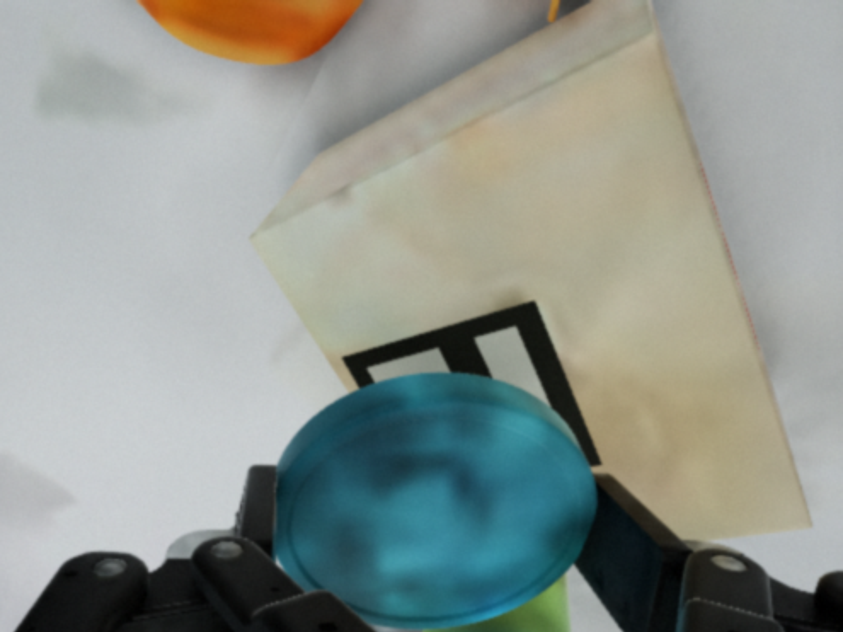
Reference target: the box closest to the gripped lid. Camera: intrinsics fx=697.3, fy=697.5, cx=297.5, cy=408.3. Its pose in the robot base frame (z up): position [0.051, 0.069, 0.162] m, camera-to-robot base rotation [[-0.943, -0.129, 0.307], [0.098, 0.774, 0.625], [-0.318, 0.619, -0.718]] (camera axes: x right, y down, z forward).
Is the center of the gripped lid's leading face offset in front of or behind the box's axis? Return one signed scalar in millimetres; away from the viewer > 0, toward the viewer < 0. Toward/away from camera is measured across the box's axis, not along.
10
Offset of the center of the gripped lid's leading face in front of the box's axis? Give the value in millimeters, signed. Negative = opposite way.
-10
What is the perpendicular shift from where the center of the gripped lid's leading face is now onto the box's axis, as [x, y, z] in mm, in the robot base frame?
[-19.6, -8.2, 0.0]
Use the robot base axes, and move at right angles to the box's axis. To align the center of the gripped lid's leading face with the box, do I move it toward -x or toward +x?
-x
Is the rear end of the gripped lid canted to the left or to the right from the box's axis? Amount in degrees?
18° right
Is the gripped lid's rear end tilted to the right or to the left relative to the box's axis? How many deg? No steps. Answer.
18° right
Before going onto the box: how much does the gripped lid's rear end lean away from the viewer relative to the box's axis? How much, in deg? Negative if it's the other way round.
-4
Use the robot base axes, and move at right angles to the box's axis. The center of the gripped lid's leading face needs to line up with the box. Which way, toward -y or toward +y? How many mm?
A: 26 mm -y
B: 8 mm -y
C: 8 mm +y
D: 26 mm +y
B
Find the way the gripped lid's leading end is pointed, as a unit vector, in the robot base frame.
[0.31, 0.05, -0.95]
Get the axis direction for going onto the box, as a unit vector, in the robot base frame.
[0.00, 0.00, -1.00]
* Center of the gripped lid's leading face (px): (425, 500)
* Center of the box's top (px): (530, 384)
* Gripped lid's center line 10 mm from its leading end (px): (431, 531)
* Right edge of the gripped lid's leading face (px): (580, 502)
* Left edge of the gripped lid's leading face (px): (270, 498)
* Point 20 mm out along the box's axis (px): (523, 435)
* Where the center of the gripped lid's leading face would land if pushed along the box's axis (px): (451, 400)
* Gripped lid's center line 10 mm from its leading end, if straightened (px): (416, 532)
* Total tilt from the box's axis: 18°
